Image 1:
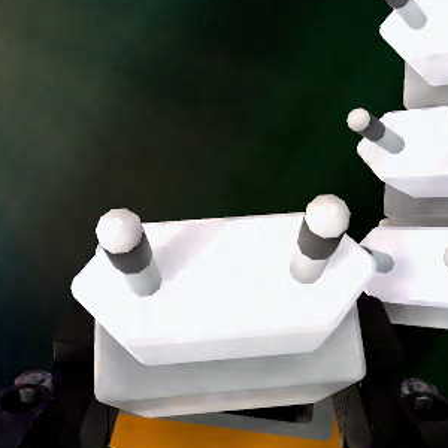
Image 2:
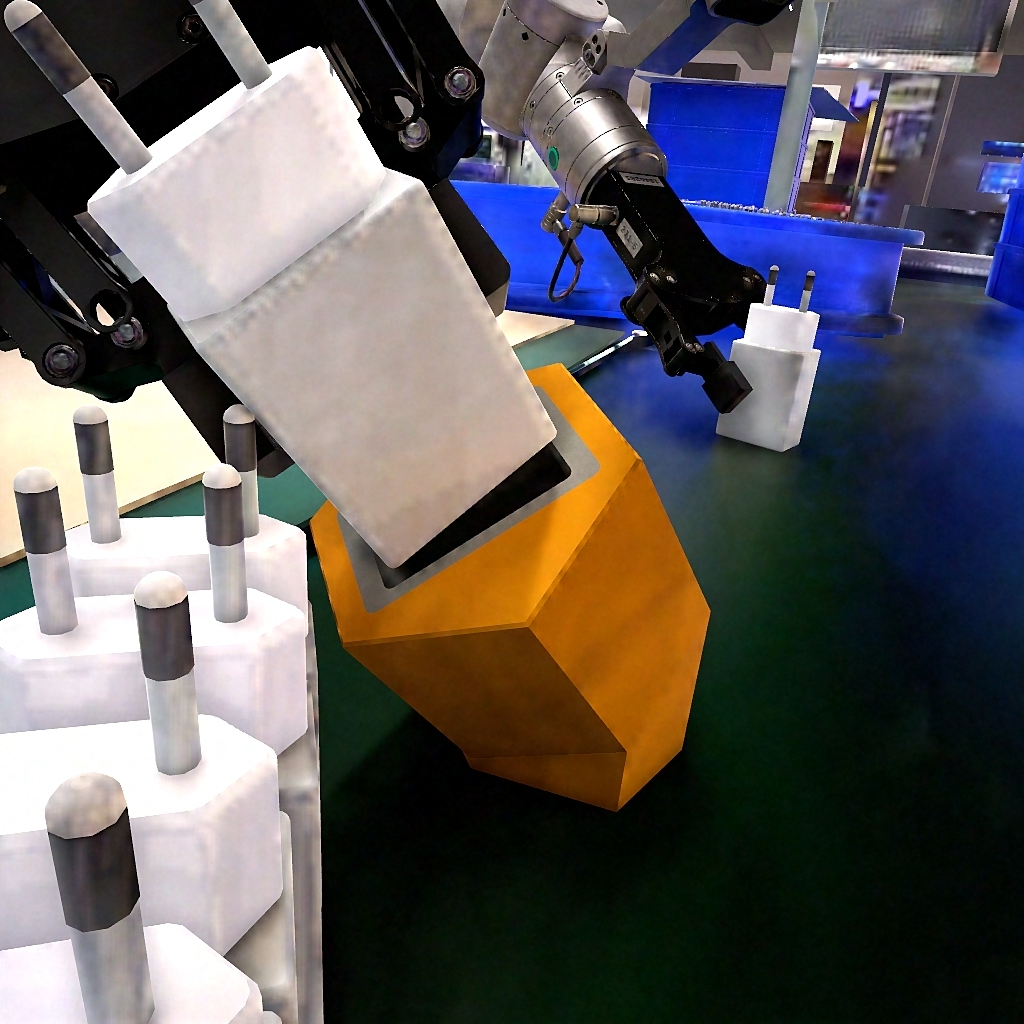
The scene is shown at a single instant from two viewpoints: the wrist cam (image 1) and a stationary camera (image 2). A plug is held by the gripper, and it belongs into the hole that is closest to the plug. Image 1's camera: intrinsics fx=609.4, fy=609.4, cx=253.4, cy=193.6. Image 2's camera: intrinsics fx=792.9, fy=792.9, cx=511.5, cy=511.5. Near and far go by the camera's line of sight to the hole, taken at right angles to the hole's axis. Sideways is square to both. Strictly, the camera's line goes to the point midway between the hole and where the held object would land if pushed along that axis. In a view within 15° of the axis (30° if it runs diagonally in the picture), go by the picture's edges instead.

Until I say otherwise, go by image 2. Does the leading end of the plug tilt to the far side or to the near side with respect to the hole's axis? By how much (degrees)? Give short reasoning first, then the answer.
Leading end at (449, 475)
50 mm back along its center line: (281, 236)
If it were straight, that would be at (280, 243)
The difference has a component of 5.8 px to the far side
At about 2.76 px/mm, that's 5.8 / 2.76 = 2.1 mm
Its back end leans asin(2.1 / 50) = 2° that way, so its leading end points to the near side
So: 2° to the near side
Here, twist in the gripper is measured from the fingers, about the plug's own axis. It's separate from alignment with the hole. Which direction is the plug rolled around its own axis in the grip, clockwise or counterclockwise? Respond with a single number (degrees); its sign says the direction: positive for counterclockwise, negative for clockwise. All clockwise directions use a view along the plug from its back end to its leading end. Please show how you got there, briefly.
Across its leading end, its midline runs from (368, 540) to (527, 411)
Square in the fingers, that would run from (365, 535) to (532, 415)
So it's rolled about 6° counterclockwise
So: 6
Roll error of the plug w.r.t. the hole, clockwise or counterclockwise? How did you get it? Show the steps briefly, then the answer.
Across its leading end, its midline runs from (368, 540) to (527, 411)
Matched to the hole, that would run from (362, 529) to (537, 420)
So it's rolled about 12° counterclockwise
So: Counterclockwise
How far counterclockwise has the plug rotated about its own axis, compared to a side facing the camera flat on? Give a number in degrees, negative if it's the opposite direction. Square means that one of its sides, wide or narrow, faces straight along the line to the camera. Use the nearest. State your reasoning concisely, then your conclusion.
Across its leading end, its midline runs from (368, 540) to (527, 411)
Square to the camera, that would run from (364, 534) to (533, 416)
So it's rolled about 7° counterclockwise
So: 7
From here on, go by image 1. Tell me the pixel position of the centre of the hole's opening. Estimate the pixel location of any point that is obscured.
(230, 355)
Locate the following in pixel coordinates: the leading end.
(228, 354)
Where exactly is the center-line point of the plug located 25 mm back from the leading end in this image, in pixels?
(227, 335)
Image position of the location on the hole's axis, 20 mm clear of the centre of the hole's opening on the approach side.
(232, 337)
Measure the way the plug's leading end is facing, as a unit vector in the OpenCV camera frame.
[-0.03, 0.38, 0.92]
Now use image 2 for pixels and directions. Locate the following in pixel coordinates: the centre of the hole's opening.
(458, 492)
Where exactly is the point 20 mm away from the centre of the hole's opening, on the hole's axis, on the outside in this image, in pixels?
(404, 418)
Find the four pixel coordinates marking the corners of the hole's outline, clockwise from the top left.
(357, 508), (523, 402), (574, 473), (386, 592)
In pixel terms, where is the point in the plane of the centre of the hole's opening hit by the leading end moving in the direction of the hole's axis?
(460, 489)
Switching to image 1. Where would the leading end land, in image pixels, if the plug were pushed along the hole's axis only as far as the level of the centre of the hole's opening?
(228, 357)
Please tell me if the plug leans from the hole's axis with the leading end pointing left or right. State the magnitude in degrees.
1° right
